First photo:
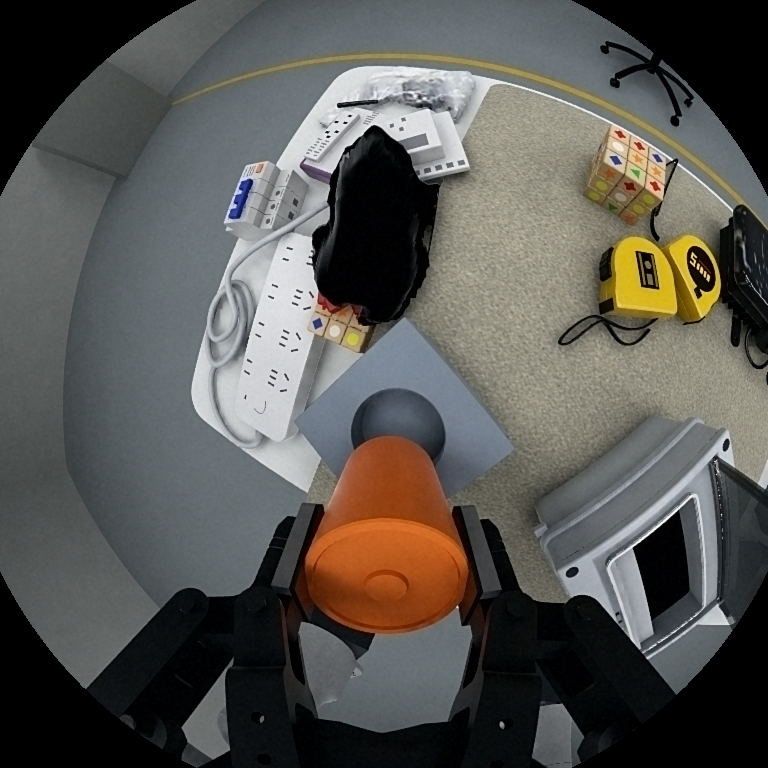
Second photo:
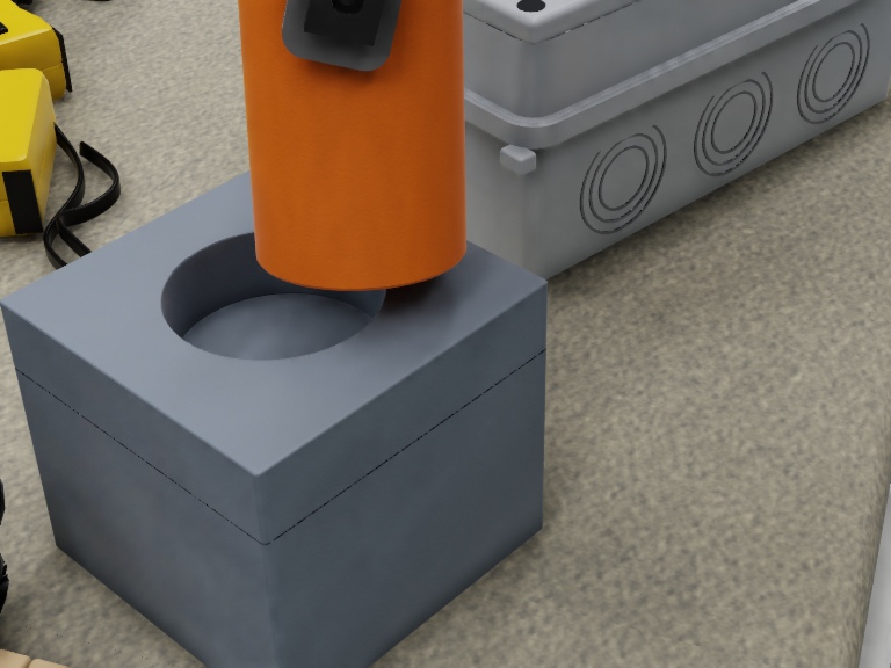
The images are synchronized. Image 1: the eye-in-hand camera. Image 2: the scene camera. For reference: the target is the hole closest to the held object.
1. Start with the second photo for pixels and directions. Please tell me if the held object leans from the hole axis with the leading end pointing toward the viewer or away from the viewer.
toward

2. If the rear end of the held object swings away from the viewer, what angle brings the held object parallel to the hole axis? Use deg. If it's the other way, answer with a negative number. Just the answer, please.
-13.3

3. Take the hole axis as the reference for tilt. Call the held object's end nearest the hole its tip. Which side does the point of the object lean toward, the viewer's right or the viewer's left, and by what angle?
The viewer's left, 1.5°

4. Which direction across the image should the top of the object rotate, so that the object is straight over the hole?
Left

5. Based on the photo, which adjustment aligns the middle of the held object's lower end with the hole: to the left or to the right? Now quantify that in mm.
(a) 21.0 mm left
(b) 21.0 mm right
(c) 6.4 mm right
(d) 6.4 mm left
a

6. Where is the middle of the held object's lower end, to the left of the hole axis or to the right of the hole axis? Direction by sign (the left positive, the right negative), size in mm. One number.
-21.0

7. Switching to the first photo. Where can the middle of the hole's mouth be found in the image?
x=396, y=436

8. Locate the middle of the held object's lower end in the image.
x=389, y=479

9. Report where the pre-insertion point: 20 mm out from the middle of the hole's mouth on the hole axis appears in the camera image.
x=387, y=446

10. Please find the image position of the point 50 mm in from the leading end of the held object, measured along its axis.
x=387, y=531

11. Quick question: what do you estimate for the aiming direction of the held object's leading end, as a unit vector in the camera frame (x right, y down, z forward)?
[0.03, -0.09, 1.00]

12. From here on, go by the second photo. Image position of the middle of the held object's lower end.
x=361, y=252

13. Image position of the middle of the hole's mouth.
x=273, y=290

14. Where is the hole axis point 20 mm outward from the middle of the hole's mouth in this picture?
x=266, y=218

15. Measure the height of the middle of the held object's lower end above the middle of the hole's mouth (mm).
9.9 mm

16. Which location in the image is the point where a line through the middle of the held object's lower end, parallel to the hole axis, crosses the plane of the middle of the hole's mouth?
x=363, y=287

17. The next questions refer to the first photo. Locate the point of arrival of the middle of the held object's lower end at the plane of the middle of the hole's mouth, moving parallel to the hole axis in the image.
x=393, y=472
